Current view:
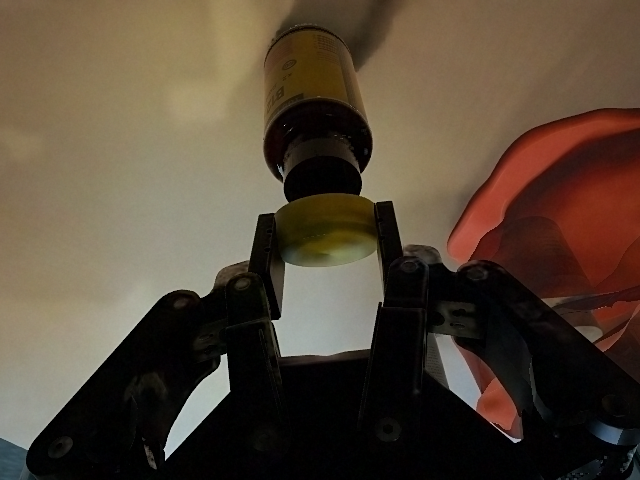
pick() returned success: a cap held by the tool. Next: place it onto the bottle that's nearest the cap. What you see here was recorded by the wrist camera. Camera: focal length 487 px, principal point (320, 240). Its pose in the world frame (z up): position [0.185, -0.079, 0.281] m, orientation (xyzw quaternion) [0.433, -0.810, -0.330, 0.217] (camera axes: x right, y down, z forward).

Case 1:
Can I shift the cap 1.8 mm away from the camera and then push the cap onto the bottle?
Not yet. Tilt the cap's back end 23° towards the camera, pivoting on its leading end. Then make that move, and push it straight on.

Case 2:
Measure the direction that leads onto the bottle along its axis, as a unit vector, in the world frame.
[0.00, 0.00, -1.00]

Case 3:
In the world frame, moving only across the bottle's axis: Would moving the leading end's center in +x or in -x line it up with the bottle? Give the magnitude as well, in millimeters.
-x, 1.8 mm

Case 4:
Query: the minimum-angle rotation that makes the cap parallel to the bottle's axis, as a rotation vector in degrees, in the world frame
[10, 20, 0]

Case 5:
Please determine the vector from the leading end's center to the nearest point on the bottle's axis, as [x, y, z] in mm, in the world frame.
[-1.8, 0.5, 0.0]

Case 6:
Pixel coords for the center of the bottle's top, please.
(323, 187)

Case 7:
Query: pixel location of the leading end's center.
(325, 216)

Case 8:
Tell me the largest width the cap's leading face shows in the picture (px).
104 px

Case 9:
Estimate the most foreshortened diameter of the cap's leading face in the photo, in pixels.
42 px

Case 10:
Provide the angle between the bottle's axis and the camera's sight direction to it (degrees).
41°

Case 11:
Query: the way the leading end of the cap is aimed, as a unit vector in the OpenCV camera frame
[-0.10, -0.93, 0.36]

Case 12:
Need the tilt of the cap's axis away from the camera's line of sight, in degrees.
66°

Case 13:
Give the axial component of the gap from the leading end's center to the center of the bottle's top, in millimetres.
19.1 mm

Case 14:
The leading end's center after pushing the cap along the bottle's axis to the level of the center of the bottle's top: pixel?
(321, 184)
